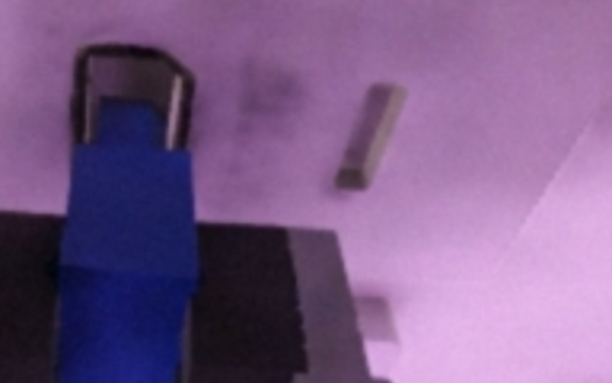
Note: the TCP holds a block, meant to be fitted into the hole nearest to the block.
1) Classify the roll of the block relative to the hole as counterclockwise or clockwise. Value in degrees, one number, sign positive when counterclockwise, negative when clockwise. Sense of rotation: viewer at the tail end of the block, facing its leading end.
0
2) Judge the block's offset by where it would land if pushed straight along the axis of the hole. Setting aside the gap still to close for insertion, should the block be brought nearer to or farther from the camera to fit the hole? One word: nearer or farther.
nearer
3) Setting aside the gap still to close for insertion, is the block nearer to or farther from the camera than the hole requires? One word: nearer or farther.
farther
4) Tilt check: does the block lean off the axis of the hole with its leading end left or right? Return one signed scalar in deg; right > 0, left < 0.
0
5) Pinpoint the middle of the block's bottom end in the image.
[128, 152]
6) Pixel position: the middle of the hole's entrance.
[130, 127]
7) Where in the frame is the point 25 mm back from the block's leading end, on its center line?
[119, 333]
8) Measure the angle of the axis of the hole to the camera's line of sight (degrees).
41 degrees
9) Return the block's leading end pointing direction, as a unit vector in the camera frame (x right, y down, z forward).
[0.00, -0.67, 0.74]
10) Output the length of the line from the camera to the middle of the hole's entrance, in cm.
8.8 cm
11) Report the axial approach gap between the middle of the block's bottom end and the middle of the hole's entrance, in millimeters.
2.4 mm
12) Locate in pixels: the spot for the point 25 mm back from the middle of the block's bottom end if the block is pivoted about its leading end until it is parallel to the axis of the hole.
[119, 333]
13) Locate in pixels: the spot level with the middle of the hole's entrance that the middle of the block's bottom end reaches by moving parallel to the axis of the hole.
[128, 138]
